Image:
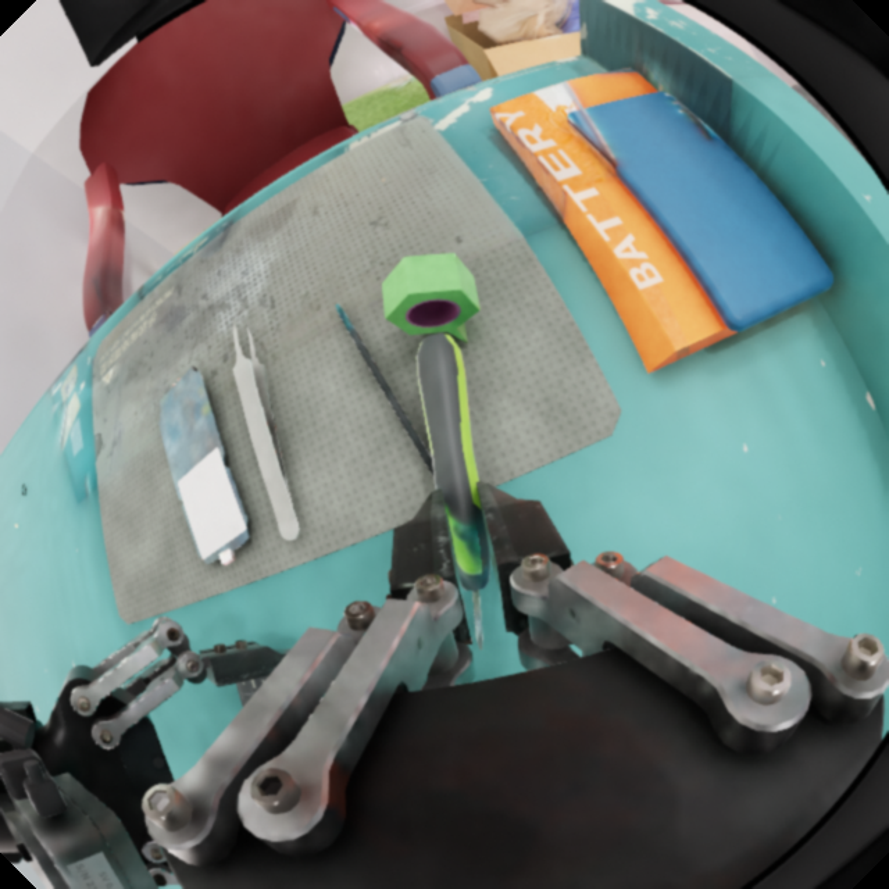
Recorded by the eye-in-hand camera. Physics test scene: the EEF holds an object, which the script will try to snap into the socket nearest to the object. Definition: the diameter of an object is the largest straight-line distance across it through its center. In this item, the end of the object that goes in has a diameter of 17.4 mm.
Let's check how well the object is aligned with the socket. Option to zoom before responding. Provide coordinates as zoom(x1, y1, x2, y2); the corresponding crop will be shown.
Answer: zoom(300, 220, 570, 490)
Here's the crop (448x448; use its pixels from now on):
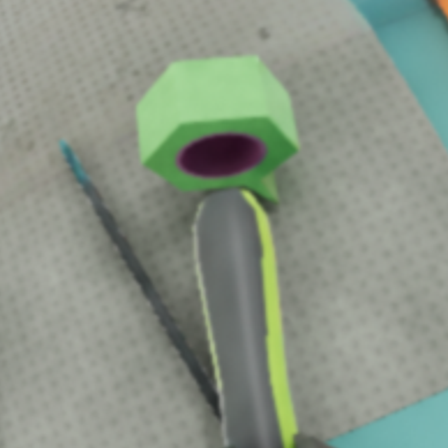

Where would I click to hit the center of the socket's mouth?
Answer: x=221, y=156

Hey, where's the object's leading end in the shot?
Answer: x=226, y=197

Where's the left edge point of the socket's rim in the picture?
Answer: x=180, y=162

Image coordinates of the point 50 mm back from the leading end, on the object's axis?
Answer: x=258, y=410

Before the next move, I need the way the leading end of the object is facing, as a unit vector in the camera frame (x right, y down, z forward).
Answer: [-0.14, -0.97, 0.20]

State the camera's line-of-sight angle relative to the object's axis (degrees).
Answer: 64°

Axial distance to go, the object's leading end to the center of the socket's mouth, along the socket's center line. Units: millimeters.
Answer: 13.1 mm

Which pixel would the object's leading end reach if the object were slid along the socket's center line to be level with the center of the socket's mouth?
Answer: x=219, y=149

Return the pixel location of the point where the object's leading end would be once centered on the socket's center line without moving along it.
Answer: x=228, y=203

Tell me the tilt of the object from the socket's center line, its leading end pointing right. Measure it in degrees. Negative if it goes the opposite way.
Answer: 0

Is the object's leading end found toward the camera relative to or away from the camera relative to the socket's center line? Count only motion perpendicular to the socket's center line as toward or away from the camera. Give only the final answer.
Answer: toward

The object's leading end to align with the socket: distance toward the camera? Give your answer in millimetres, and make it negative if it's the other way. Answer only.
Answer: -3.5
